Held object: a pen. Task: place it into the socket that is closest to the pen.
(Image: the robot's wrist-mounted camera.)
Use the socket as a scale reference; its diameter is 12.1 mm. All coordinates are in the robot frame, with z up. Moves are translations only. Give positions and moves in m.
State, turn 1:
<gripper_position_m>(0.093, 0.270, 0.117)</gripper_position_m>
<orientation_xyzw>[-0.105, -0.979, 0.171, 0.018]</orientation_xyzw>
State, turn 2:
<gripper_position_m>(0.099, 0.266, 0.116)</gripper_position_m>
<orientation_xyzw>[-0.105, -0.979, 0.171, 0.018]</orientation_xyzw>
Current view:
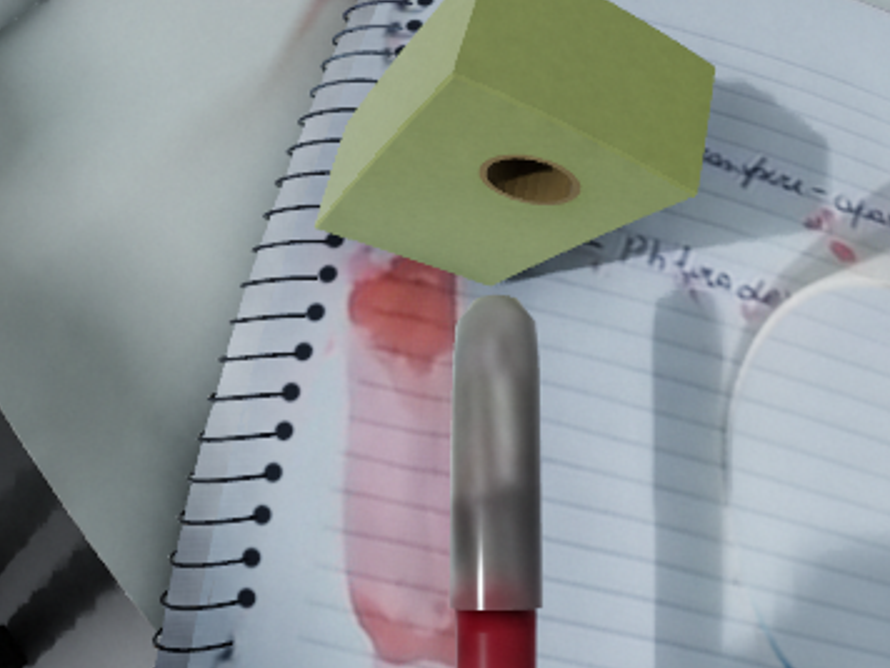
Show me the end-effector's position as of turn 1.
(0.093, 0.270, 0.117)
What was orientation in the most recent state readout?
[-0.105, -0.979, 0.171, 0.018]
